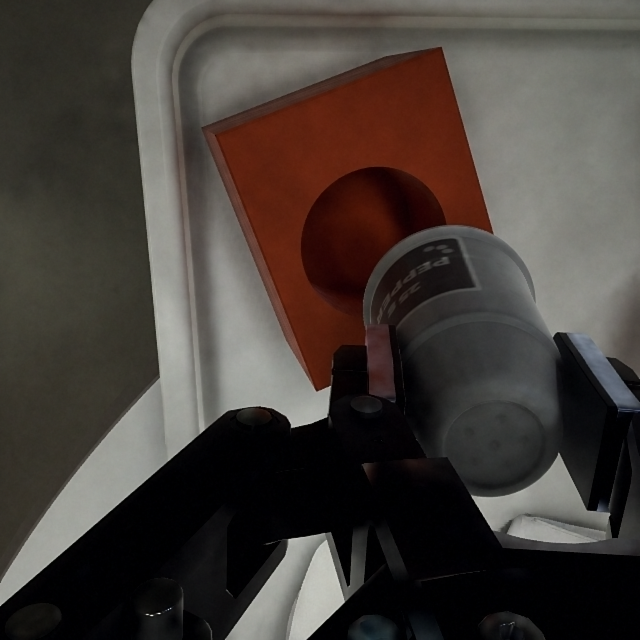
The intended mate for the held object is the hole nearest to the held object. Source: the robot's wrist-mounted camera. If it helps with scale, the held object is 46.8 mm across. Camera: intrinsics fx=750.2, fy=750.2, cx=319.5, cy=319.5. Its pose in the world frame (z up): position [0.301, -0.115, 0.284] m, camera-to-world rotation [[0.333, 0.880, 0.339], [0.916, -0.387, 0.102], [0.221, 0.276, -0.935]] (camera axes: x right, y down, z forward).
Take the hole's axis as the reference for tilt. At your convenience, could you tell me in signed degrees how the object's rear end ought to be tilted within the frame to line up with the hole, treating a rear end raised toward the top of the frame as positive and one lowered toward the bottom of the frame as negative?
+5.8°
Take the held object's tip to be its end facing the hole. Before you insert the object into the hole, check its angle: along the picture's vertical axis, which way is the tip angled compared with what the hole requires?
Up
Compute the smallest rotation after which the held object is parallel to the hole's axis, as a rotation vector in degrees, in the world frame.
[-16, 0, 0]
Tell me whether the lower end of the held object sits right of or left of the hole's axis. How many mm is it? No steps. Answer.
10.1 mm right
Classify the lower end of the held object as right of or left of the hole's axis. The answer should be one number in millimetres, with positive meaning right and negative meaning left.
10.1
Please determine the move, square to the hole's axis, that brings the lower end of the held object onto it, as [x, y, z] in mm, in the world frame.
[-13.9, -5.7, 0.0]
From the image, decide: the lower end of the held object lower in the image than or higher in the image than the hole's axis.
lower
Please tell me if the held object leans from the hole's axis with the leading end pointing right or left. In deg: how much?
14.8 degrees right
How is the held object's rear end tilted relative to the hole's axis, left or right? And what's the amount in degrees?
14.8 degrees left
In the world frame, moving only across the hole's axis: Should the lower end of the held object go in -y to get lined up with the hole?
yes
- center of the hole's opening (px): [375, 244]
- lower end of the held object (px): [447, 306]
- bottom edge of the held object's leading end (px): [442, 382]
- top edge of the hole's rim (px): [377, 166]
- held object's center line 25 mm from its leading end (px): [460, 343]
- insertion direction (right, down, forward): [-0.22, -0.28, 0.94]
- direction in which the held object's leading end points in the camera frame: [0.04, -0.38, 0.92]
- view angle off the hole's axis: 20.1 degrees
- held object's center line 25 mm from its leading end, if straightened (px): [486, 332]
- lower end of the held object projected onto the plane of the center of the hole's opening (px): [405, 277]
